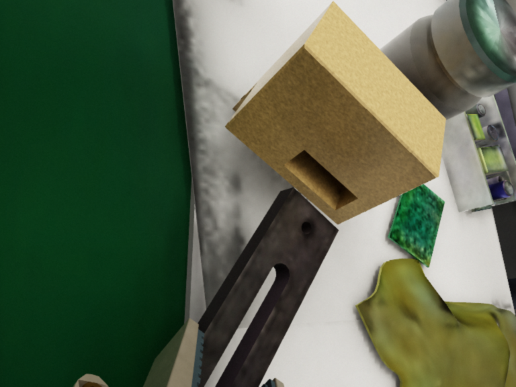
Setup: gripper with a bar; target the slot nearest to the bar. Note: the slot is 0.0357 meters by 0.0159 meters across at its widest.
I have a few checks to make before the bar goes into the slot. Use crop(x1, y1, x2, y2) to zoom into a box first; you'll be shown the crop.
crop(160, 67, 480, 387)
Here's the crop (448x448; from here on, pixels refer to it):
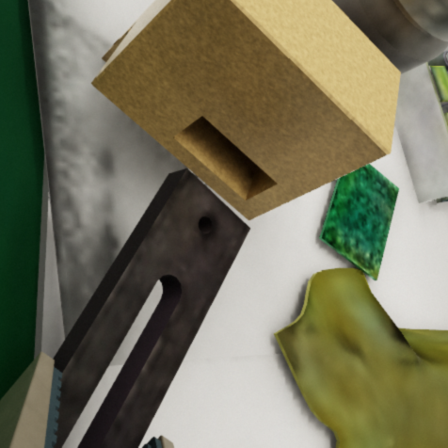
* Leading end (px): [209, 200]
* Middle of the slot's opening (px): [224, 160]
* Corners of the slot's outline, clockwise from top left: [173, 137], [202, 115], [277, 183], [245, 200]
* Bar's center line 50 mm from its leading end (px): [132, 337]
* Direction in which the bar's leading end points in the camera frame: [0.49, -0.75, 0.43]
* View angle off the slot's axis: 45.0°
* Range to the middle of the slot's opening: 19.6 cm
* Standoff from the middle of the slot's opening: 20 mm
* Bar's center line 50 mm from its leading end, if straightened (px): [155, 333]
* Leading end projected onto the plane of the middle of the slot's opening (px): [226, 160]

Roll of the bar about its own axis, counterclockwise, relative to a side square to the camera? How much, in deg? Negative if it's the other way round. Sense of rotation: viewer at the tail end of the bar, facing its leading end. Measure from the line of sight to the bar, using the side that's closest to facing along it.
-28.2

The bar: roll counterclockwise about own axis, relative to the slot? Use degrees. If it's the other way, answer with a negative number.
-4.8

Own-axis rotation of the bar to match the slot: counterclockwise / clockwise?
Counterclockwise

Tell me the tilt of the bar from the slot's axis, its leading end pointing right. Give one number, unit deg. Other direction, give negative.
+6.6

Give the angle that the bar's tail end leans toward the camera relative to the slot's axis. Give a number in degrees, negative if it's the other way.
-13.0
